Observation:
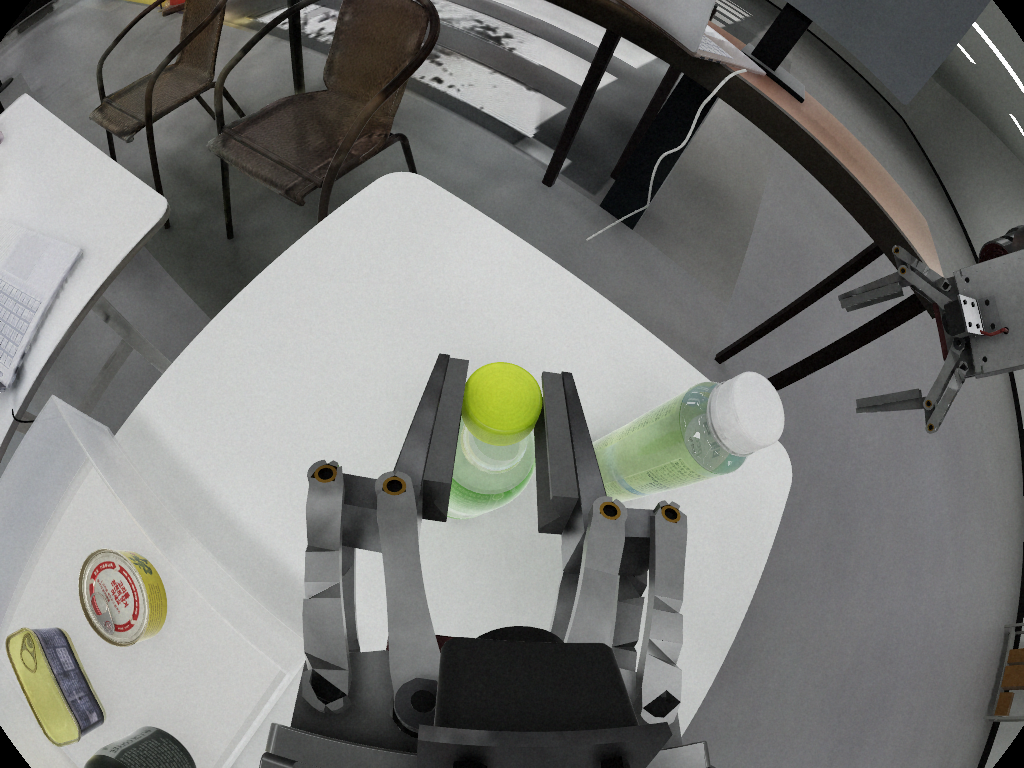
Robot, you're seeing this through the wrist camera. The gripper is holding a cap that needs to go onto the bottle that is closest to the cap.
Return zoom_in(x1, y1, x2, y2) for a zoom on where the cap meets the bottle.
zoom_in(420, 340, 580, 500)
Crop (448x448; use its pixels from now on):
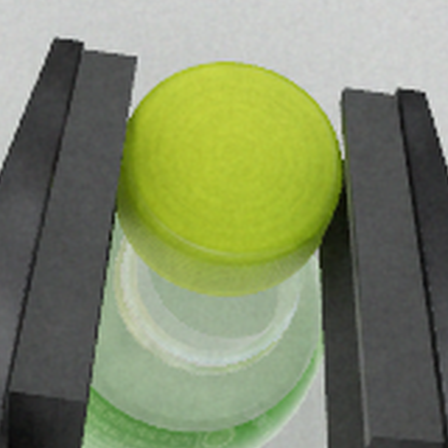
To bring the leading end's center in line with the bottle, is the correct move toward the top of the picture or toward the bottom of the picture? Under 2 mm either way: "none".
Down
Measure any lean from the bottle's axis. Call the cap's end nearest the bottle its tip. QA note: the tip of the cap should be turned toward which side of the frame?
Left
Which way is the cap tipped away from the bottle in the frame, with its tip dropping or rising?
dropping
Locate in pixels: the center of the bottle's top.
[227, 258]
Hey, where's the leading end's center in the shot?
[222, 194]
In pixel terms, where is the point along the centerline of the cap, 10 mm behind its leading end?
[231, 164]
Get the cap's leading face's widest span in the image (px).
217 px
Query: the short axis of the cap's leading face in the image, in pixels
196 px
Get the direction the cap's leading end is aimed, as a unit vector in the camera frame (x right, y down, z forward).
[-0.14, 0.45, 0.88]
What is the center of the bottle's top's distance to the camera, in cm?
18.7 cm
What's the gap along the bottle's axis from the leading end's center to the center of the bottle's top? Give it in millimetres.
21 mm
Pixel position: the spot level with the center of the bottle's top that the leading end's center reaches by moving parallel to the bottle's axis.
[194, 234]
